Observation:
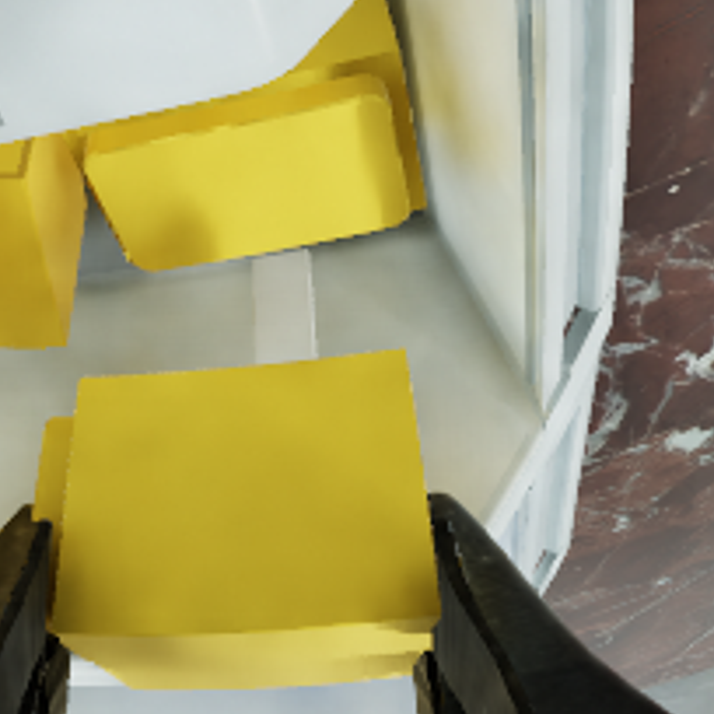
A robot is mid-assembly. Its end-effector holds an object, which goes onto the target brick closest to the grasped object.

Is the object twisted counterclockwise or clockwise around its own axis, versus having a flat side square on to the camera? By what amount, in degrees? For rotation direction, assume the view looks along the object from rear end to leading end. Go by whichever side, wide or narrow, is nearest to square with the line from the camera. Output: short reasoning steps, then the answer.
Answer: Across its leading end, its midline runs from (113, 435) to (407, 409)
Square to the camera, that would run from (109, 427) to (406, 418)
So it's rolled about 7° counterclockwise
Final answer: 7° counterclockwise
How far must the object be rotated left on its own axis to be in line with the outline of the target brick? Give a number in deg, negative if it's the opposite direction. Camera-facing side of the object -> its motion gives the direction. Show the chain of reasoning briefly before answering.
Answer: Across its leading end, its midline runs from (113, 435) to (407, 409)
Matched to the target brick, that would run from (117, 441) to (406, 403)
So it's rolled about 5° right
Final answer: +5
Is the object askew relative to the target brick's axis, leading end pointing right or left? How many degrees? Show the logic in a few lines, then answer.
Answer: Leading end at (258, 426)
30 mm back along its center line: (262, 649)
If it were straight, that would be at (265, 647)
The difference has a component of 3.0 px left
At about 9.06 px/mm, that's 3.0 / 9.06 = 0.3 mm
Its rear end leans asin(0.3 / 30) = 1° that way, so its leading end points right
Final answer: 1° right
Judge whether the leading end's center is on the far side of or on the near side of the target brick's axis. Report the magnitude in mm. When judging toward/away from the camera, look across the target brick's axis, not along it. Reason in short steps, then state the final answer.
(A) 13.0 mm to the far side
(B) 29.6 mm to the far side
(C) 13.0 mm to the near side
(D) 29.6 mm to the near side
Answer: Leading end at (258, 426), target brick at (252, 194)
Gap along the axis ≈ 29.6 mm
Pushed straight on, it lands at (251, 253)
Its miss has a component of 59.2 px to the far side
Scale that way ≈ 4.56 px/mm
Offset = 59.2 / 4.56 = 13.0 mm
Final answer: A
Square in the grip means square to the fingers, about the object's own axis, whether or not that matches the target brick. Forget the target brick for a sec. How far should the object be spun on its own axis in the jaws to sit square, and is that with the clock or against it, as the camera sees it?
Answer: 8 degrees with the clock
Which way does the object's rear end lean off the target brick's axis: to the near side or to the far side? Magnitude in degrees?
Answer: 1° to the far side
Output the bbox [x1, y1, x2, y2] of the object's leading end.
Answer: [77, 345, 408, 483]
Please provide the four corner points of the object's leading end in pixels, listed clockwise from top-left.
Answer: (77, 375), (405, 345), (408, 460), (142, 483)
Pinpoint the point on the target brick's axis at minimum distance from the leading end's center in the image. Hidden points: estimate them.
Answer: (259, 374)
